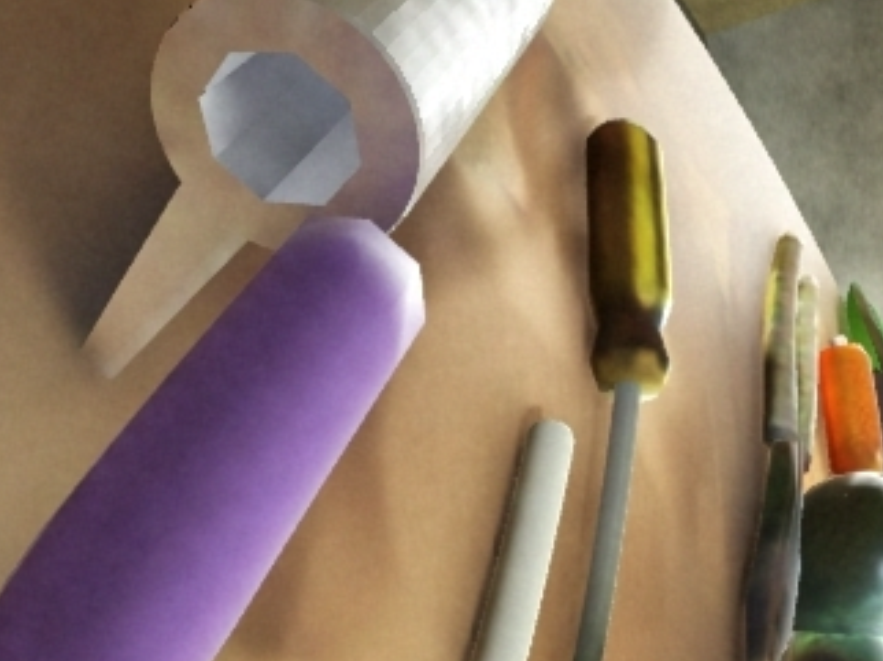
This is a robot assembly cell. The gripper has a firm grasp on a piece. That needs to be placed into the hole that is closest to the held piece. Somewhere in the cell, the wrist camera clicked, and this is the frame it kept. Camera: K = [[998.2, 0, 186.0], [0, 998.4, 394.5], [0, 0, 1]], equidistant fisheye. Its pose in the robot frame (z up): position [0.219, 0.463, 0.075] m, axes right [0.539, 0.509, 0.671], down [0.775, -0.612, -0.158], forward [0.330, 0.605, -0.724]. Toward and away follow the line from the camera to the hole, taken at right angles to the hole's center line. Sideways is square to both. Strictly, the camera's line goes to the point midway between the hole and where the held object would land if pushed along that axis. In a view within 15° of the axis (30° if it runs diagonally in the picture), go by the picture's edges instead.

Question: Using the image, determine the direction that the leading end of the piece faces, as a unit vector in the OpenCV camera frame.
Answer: [0.50, -0.61, 0.61]
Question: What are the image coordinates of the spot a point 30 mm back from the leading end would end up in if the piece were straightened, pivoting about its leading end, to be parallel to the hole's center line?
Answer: (144, 558)
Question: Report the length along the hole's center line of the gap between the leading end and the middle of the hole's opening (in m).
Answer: 0.0059 m
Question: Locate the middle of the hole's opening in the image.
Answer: (277, 130)
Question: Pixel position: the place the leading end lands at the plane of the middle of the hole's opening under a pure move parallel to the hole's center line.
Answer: (378, 245)
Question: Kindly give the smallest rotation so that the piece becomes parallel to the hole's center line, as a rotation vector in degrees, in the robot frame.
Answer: [0, 0, 0]
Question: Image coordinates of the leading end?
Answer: (350, 283)
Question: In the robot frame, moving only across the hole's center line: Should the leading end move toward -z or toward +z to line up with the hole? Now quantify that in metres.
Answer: -z, 0.0027 m
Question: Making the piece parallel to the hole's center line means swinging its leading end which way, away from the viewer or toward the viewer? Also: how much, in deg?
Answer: 0 deg
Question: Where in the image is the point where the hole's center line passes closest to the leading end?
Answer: (243, 162)
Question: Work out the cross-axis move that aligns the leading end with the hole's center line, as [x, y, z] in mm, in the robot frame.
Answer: [-12.2, 0.0, -2.7]
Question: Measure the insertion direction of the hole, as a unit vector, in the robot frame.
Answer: [0.00, 1.00, 0.00]
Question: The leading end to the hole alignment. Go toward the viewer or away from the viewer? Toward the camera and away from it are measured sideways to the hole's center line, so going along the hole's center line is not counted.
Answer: toward
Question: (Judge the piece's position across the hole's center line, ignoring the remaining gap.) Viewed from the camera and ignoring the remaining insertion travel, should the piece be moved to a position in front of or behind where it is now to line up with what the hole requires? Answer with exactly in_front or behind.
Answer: in_front
